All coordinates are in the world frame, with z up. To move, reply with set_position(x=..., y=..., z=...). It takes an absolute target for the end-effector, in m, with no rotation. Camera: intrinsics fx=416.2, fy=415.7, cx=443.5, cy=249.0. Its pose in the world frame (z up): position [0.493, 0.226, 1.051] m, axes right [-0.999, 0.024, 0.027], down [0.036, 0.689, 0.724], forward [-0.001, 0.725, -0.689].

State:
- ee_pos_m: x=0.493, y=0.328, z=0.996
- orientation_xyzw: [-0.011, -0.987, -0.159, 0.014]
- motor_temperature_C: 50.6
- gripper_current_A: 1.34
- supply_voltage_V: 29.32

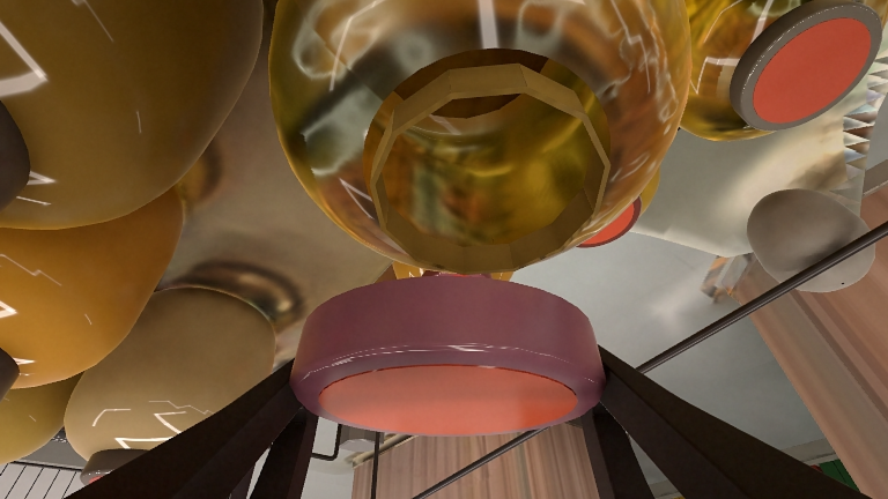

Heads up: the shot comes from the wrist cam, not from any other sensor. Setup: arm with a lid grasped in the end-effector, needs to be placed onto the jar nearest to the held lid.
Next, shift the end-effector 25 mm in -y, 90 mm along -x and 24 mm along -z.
set_position(x=0.403, y=0.303, z=0.972)
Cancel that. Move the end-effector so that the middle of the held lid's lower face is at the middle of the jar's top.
set_position(x=0.481, y=0.304, z=0.967)
